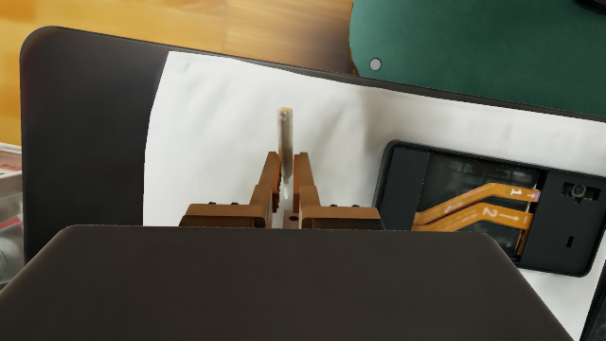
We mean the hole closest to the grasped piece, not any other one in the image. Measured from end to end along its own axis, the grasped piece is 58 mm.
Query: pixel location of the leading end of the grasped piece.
(286, 198)
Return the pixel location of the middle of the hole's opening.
(293, 218)
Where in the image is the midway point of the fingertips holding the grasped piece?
(287, 163)
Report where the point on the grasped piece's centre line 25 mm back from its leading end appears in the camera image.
(285, 164)
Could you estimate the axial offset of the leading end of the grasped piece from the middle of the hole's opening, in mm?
34.2
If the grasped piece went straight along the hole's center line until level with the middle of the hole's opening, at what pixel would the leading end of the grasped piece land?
(287, 238)
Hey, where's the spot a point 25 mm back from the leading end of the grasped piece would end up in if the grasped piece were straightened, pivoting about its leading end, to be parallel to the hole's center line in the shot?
(285, 163)
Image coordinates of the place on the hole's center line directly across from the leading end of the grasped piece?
(293, 179)
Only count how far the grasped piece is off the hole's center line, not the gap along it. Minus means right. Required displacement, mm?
-4.7 mm
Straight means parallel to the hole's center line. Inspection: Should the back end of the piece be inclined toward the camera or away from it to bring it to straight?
The back end should be inclined 2° away from the camera.
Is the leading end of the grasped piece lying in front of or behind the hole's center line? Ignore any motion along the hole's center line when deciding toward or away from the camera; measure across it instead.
In front
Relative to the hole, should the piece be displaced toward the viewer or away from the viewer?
Away from the viewer
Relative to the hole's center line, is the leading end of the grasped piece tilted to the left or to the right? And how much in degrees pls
0°
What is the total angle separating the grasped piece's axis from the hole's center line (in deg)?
2
